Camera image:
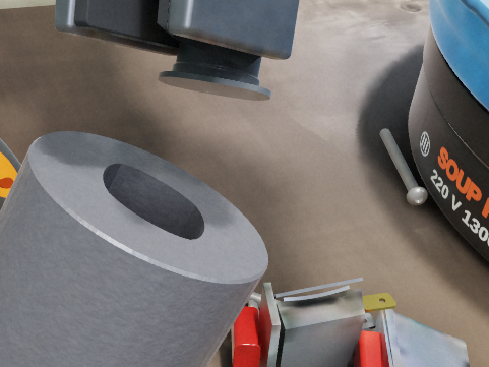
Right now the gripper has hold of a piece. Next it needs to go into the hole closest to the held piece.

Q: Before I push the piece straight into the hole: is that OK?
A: No. Tilt the piece's rear end 17° right and 18° toward the camera, pivoting on its leading end. Then guide it straight in.
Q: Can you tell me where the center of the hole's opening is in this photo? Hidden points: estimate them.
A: [154, 199]
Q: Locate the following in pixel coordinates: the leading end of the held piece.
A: [213, 89]
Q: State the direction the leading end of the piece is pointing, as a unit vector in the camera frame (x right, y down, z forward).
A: [-0.19, 0.98, 0.03]
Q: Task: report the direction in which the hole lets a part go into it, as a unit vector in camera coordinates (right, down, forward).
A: [-0.46, 0.83, 0.32]
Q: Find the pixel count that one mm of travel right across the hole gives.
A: 5.2
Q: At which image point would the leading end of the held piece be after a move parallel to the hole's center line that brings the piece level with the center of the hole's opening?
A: [154, 199]
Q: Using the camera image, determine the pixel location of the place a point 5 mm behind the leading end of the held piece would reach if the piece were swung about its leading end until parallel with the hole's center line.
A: [225, 65]
